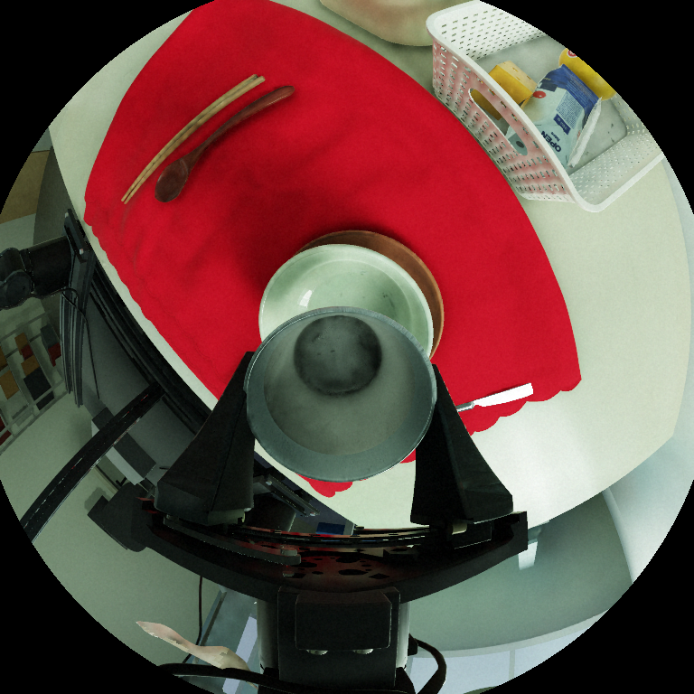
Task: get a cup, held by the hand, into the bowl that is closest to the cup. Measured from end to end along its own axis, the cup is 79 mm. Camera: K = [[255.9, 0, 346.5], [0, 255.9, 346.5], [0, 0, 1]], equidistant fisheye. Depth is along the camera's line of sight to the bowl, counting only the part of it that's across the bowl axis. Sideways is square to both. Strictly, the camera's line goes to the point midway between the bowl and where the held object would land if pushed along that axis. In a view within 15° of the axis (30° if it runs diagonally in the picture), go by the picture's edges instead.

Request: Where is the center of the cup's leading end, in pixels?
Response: [337, 356]
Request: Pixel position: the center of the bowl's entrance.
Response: [340, 338]
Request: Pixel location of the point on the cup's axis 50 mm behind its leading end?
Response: [339, 382]
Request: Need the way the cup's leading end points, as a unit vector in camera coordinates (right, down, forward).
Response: [-0.05, -0.22, 0.97]
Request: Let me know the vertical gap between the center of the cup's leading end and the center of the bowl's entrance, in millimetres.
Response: 11.0 mm
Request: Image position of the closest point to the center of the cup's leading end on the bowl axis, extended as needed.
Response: [336, 345]
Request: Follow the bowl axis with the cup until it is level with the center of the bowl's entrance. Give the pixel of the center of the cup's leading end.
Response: [341, 348]
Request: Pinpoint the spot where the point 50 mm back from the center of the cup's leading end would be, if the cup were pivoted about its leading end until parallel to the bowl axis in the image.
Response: [316, 402]
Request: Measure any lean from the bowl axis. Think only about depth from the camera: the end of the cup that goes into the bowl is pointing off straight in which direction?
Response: Away from the camera
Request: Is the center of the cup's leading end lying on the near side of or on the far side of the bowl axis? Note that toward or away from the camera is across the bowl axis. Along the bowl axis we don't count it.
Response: Far side
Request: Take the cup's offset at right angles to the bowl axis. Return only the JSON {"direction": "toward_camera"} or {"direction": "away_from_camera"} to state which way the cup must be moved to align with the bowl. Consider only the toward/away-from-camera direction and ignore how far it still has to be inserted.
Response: {"direction": "toward_camera"}
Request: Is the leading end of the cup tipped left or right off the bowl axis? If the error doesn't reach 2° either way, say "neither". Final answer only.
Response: Left
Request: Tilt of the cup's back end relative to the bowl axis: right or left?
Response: Right
